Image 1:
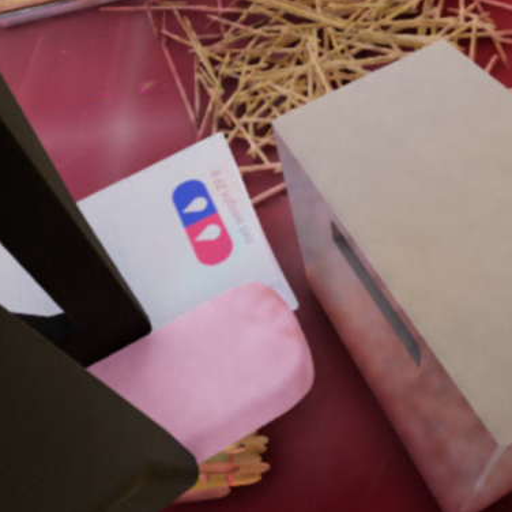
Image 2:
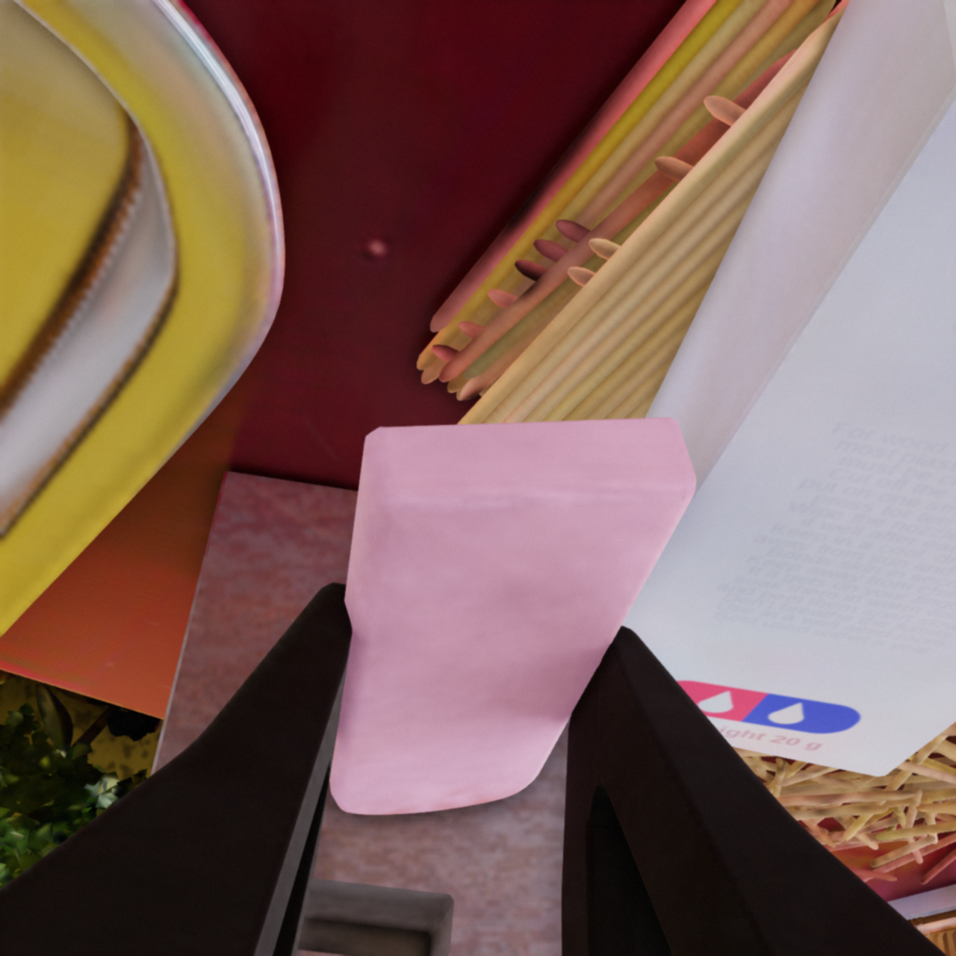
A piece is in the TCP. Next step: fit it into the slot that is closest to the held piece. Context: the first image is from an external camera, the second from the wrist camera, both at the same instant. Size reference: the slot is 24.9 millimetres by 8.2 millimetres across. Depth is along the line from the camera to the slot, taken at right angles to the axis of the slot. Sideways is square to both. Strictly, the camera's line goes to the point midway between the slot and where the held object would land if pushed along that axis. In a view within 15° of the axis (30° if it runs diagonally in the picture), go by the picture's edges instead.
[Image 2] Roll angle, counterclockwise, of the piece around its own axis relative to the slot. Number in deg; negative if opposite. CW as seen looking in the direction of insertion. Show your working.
Across its leading end, its midline runs from (357, 793) to (491, 779)
Matched to the slot, that would run from (358, 778) to (492, 795)
So it's rolled about 14° counterclockwise
=> 14
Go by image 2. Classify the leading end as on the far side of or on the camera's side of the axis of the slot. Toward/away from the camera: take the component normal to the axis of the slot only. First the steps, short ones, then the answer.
Image 2: leading end at (425, 786), slot at (348, 918)
Image 1: leading end at (297, 320), slot at (371, 287)
Let g be the gap along the axis, d the offset away from image 2's camera, and s the offset to the right in image 2
s ≈ 3.3 mm
In image 2 it looks 16.2 mm out along the axis: 0.22 g + 0.97 d - 0.05 s = 16.2
In image 1 it looks 14.8 mm out along the axis: 0.98 g + 0.21 d + 0.03 s = 14.8
Solving: g = 12.0 mm, d = 14.2 mm
=> far side
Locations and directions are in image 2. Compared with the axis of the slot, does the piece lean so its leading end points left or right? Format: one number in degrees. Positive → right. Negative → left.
1
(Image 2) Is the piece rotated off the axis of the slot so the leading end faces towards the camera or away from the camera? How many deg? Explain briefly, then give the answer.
If it were straight, the piece would be seen about 19° from end-on
It's seen about 21° from end-on
Its back end leans 21 - 19 = 2° away from the camera, so its leading end points towards the camera
=> towards, 2°
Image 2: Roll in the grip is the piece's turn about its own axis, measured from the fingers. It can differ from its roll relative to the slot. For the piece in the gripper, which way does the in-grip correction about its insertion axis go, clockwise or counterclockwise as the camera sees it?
clockwise
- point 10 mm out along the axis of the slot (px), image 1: (317, 317)
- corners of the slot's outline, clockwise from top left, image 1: (329, 216), (421, 348), (419, 369), (332, 240)
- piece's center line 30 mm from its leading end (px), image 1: (147, 406)
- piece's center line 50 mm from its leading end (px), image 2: (497, 572)
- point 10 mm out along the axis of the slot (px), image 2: (354, 898)
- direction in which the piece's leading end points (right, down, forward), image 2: [-0.16, 0.57, 0.81]
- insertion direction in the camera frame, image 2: [-0.16, 0.54, 0.82]
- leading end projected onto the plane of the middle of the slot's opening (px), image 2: (413, 816)
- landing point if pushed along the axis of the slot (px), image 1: (353, 290)
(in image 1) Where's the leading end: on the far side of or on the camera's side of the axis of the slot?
far side
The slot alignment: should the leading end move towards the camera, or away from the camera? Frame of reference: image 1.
towards
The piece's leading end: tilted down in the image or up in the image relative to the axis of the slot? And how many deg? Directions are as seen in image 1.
up, 1°
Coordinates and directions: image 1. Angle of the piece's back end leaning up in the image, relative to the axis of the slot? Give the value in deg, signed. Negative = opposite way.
-1
